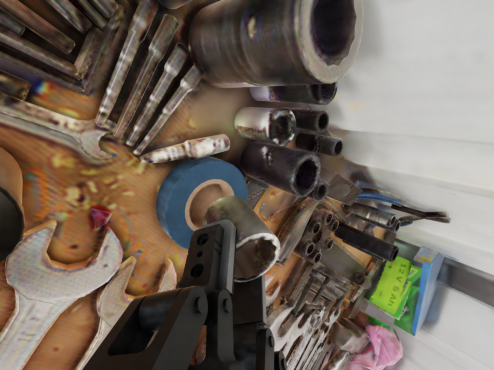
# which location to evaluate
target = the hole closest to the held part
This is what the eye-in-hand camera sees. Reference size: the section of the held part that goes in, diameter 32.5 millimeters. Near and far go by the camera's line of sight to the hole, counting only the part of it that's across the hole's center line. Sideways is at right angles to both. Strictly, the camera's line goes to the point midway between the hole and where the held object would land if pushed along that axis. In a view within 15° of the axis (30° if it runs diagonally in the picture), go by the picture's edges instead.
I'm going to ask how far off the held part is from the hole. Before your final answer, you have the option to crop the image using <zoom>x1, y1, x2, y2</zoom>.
<zoom>160, 180, 290, 310</zoom>
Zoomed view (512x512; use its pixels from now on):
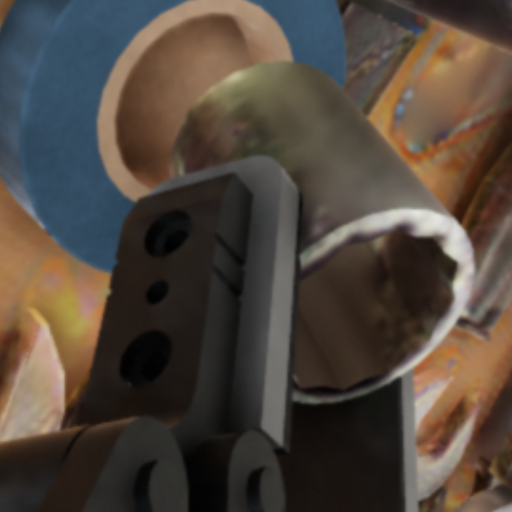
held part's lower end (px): (262, 144)
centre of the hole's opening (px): (202, 105)
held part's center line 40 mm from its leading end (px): (367, 311)
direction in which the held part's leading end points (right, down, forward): [-0.42, -0.47, 0.78]
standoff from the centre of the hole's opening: 19.5 mm
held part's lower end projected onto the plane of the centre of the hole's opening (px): (200, 104)
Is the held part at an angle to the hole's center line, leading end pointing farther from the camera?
yes
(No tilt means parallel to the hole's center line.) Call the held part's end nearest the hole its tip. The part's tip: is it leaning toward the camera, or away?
away
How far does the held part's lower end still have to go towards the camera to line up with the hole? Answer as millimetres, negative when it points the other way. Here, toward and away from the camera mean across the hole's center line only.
-0.6
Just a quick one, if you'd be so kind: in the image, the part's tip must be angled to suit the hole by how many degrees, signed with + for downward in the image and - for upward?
+17°
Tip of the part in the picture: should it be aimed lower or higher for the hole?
lower
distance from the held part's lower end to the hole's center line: 0.6 mm
